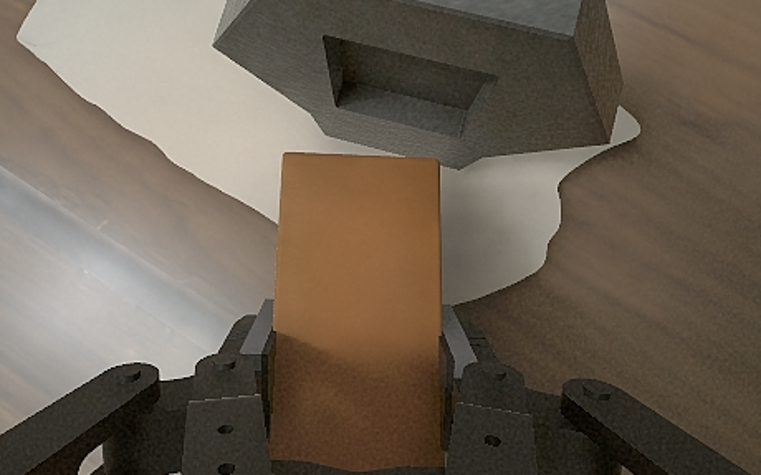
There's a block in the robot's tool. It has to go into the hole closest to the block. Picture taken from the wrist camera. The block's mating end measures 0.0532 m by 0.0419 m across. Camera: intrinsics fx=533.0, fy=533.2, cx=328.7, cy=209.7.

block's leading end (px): [359, 181]
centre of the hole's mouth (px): [402, 94]
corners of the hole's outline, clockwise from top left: [321, 34], [501, 76], [460, 138], [335, 107]
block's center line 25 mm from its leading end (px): [355, 261]
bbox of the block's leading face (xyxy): [282, 149, 440, 205]
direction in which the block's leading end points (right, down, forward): [0.06, -0.97, 0.24]
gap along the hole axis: 25 mm
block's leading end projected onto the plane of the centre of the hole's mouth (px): [380, 105]
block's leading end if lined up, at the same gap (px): [379, 177]

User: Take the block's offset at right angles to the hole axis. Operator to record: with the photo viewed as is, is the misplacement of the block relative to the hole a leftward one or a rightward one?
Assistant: Leftward

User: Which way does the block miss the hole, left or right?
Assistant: left

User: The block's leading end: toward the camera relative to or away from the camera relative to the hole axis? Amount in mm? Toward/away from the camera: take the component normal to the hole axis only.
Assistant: away, 14 mm

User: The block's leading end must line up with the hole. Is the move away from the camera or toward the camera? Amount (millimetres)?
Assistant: toward, 14 mm

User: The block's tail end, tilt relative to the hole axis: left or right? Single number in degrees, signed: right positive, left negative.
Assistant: 12

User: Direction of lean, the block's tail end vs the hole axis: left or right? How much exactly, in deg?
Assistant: right, 12°

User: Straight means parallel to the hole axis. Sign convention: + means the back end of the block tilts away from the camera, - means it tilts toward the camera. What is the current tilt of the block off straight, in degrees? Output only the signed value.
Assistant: -7

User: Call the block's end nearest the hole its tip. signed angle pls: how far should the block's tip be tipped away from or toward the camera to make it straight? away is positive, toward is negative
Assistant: -7°

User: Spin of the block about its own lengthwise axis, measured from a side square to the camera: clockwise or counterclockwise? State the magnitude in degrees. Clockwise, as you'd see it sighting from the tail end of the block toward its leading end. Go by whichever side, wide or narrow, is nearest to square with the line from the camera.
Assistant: 0°
